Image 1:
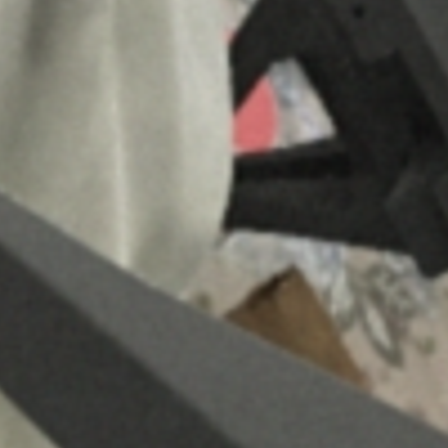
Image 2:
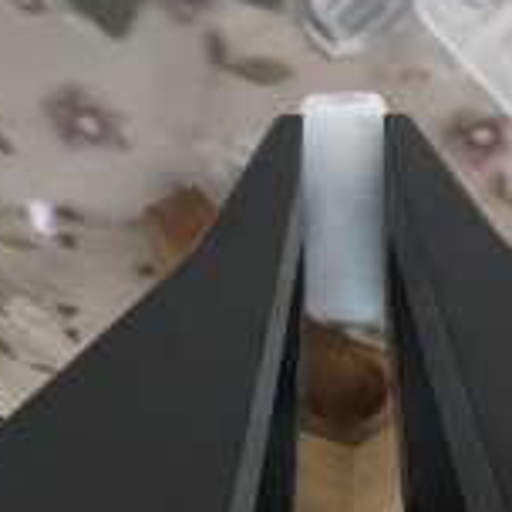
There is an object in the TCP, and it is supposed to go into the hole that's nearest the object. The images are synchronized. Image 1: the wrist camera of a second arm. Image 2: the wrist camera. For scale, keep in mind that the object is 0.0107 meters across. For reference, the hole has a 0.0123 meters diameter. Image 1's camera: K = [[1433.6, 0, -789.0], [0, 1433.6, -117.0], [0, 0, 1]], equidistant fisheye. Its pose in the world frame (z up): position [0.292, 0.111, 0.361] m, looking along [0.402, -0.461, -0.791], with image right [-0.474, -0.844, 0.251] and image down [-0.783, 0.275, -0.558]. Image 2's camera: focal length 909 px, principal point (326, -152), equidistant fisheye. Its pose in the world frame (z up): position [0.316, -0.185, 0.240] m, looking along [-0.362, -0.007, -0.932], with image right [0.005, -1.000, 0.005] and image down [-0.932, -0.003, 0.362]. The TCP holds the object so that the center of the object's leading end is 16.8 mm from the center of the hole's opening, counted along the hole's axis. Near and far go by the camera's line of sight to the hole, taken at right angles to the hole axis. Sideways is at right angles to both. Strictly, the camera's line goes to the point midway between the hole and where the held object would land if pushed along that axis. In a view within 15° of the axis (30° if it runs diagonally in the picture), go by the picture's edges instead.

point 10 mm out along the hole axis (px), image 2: (346, 346)
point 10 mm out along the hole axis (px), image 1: (246, 255)
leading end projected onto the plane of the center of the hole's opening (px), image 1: (265, 290)
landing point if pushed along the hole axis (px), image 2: (342, 386)
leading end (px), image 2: (344, 312)
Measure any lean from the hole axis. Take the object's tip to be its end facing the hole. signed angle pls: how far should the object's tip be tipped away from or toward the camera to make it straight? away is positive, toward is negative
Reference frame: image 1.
+15°
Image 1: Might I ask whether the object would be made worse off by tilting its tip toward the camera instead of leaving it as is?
Yes
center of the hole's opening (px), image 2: (344, 388)
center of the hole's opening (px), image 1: (267, 289)
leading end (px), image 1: (230, 233)
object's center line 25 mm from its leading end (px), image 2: (343, 124)
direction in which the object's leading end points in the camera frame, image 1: [0.55, 0.45, -0.71]
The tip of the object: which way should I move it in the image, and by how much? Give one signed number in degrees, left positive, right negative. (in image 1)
22°
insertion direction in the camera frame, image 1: [0.47, 0.78, -0.40]
